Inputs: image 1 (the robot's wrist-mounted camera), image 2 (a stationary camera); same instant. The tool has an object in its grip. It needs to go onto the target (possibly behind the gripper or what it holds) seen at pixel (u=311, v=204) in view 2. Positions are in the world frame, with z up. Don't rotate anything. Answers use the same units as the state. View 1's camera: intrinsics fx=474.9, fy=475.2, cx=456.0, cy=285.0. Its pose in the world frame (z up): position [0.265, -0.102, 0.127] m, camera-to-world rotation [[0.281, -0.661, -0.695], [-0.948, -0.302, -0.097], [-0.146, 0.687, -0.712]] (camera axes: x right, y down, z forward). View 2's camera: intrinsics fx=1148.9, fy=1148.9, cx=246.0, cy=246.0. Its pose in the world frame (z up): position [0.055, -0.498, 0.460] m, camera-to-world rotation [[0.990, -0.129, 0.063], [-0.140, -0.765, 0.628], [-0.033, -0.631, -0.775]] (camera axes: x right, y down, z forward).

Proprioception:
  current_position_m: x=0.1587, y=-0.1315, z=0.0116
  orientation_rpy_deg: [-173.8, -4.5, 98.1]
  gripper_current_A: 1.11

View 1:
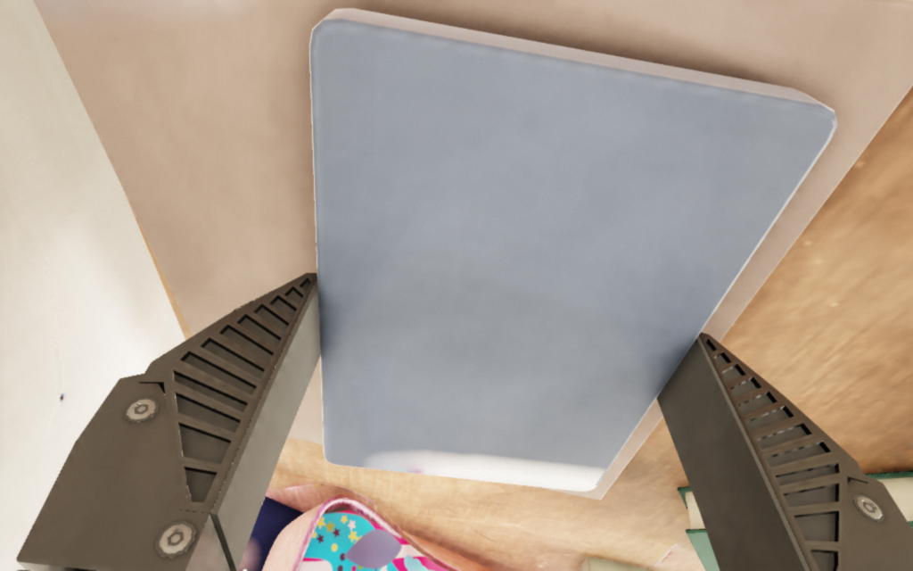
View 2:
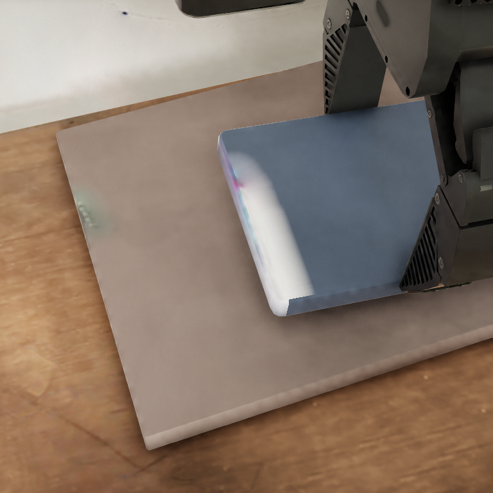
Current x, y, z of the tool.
x=0.1587, y=-0.1315, z=0.0116
